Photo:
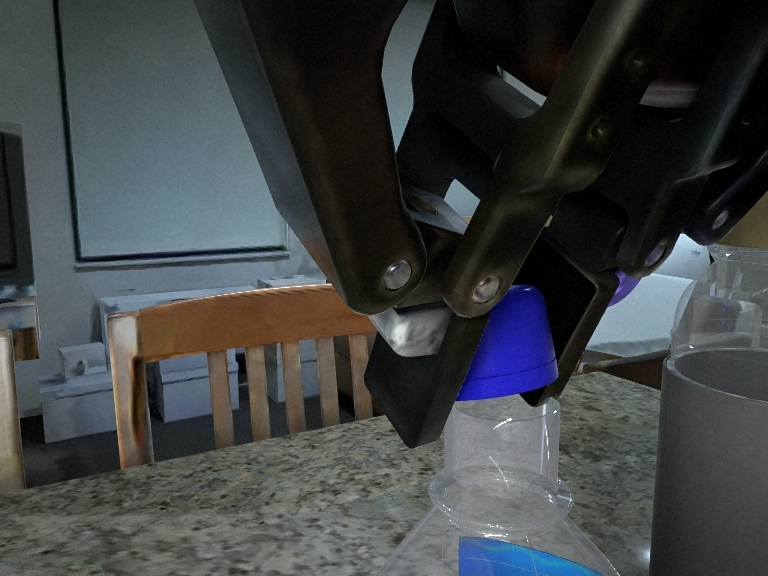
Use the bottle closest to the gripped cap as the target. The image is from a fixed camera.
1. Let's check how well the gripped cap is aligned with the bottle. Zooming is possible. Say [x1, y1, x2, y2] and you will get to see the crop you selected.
[390, 220, 670, 500]
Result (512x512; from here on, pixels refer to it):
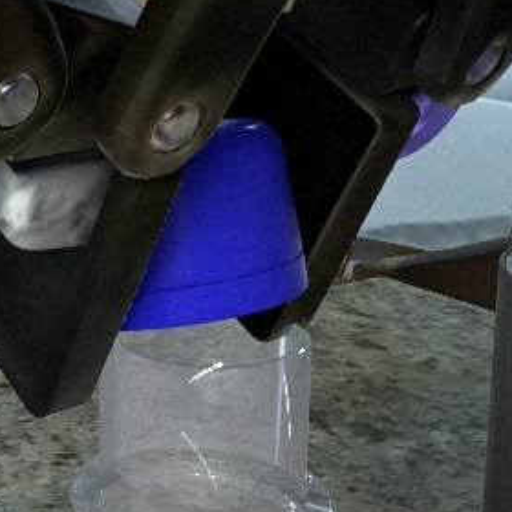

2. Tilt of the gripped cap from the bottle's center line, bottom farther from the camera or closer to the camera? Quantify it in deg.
Closer, 6°

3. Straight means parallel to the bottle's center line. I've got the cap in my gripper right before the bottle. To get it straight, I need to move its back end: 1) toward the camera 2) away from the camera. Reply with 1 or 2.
1

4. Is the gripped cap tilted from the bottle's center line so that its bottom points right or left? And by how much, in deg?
Right, 10°

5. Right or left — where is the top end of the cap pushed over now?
It is pushed over to the left.

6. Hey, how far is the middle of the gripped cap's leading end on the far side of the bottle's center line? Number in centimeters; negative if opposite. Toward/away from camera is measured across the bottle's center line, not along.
-0.40

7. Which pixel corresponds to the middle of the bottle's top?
(204, 333)

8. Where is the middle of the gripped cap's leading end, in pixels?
(178, 300)

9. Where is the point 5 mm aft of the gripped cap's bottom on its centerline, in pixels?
(172, 258)

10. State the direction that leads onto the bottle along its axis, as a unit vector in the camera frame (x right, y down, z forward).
[0.01, 0.99, 0.16]

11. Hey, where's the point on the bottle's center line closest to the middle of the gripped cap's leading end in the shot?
(205, 291)

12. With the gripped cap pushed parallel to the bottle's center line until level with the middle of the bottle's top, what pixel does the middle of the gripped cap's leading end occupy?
(177, 343)
